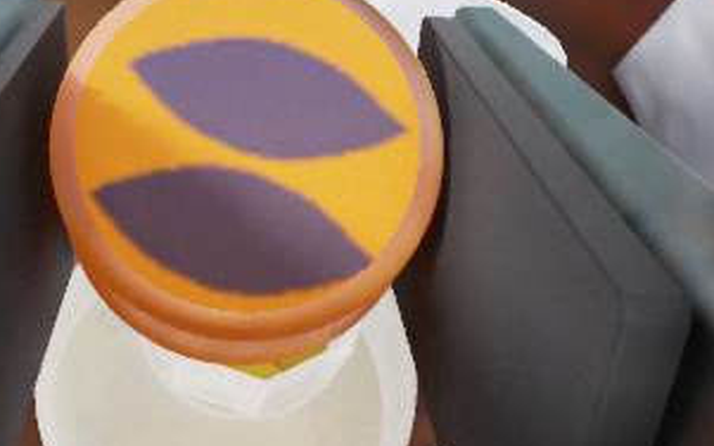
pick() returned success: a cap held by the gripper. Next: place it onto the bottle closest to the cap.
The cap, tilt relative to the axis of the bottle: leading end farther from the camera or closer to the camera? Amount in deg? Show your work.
If it were straight, the cap would be seen about 23° from end-on
It's seen about 12° from end-on
Its back end leans 23 - 12 = 11° closer to the camera, so its leading end points farther from the camera
Answer: Farther, 11°

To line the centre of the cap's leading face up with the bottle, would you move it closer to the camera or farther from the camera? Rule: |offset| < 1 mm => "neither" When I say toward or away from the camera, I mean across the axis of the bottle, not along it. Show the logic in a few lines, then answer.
Leading end at (240, 192), bottle at (256, 269)
Gap along the axis ≈ 17.2 mm
Pushed straight on, it lands at (229, 248)
Its miss has a component of 14.1 px farther from the camera
Scale that way ≈ 8.17 px/mm
Offset = 14.1 / 8.17 = 1.7 mm
Answer: Closer

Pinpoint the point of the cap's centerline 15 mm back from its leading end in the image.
(245, 154)

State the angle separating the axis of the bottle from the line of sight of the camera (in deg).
18°

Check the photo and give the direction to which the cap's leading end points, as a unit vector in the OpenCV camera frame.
[-0.02, 0.19, 0.98]
